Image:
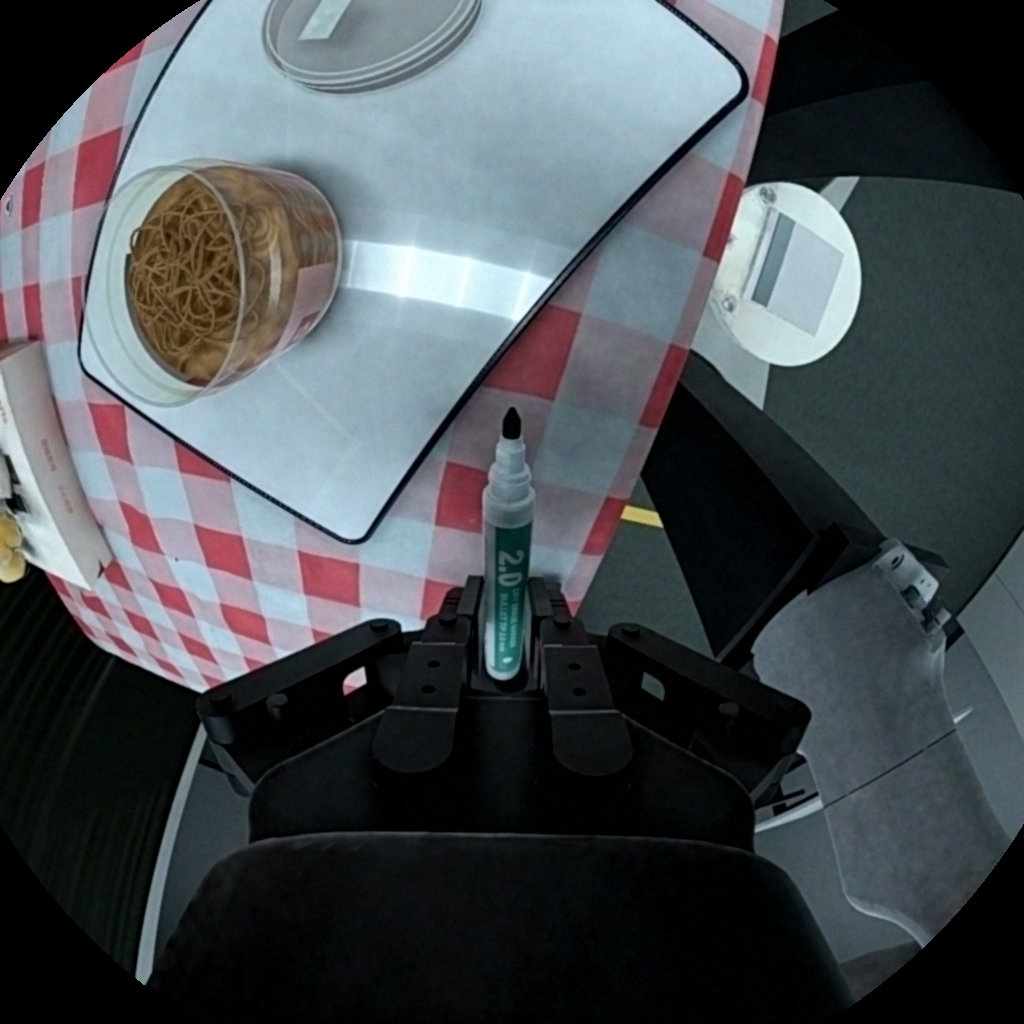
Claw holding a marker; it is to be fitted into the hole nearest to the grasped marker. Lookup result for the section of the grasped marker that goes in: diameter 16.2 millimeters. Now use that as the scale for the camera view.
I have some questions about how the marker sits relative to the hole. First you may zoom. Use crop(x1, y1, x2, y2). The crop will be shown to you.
crop(420, 580, 550, 710)
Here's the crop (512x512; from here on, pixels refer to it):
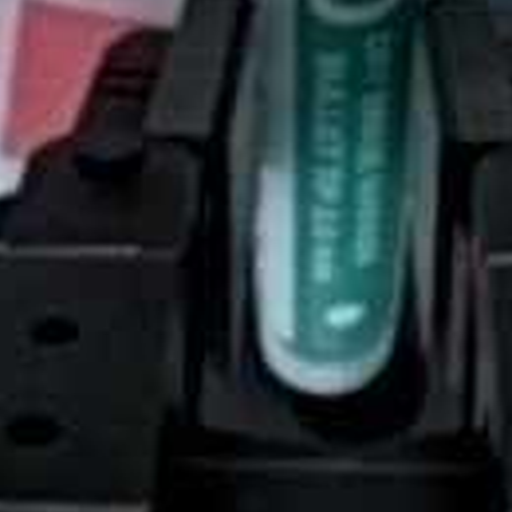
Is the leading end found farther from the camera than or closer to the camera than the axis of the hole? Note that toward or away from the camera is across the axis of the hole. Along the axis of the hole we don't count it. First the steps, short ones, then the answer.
Leading end at (326, 344), hole at (356, 381)
Gap along the axis ≈ 2.4 mm
Pushed straight in, it lands at (325, 354)
Its miss has a component of 25.8 px farther from the camera
Scale that way ≈ 6.98 px/mm
Offset = 25.8 / 6.98 = 3.7 mm
So: farther
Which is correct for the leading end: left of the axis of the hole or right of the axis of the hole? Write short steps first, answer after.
Leading end at (326, 344), hole at (356, 381)
Gap along the axis ≈ 2.4 mm
Pushed straight in, it lands at (325, 354)
Its miss has a component of 32.5 px left
Scale that way ≈ 8.32 px/mm
Offset = 32.5 / 8.32 = 3.9 mm
So: left
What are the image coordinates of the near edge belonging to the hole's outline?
(354, 443)
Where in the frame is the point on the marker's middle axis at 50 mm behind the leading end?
(335, 74)
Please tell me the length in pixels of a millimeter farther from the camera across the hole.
7.0
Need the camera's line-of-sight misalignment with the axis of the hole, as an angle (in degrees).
30°
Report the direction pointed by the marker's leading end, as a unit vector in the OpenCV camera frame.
[-0.03, 0.80, 0.60]
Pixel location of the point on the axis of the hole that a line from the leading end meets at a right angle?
(357, 371)
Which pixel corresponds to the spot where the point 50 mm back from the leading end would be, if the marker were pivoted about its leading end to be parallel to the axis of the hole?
(336, 77)
